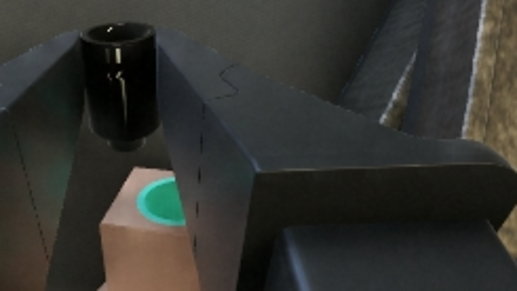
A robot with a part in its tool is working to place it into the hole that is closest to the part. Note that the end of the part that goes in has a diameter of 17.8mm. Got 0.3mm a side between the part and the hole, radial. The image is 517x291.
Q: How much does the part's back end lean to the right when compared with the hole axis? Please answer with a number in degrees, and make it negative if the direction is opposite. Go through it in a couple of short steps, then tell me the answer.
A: Leading end at x=127, y=143
20 mm back along its center line: x=121, y=70
If it were straight, that would be at x=120, y=69
The difference has a component of 0.7 px to the right
At about 4.19 px/mm, that's 0.7 / 4.19 = 0.2 mm
Its back end leans asin(0.2 / 20) = 1° that way, so its leading end points to the left
Final answer: 1

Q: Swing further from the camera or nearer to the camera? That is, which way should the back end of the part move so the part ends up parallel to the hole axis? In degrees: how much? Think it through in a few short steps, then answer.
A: If it were straight, the part would be seen about 62° from end-on
It's seen about 61° from end-on
Its back end leans 62 - 61 = 1° nearer to the camera, so its leading end points further from the camera
Final answer: further, 1°

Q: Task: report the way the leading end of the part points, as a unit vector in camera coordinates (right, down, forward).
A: [0.06, 0.90, 0.42]

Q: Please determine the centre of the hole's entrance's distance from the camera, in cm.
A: 13.8 cm

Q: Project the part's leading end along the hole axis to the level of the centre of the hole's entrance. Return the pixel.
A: x=132, y=199
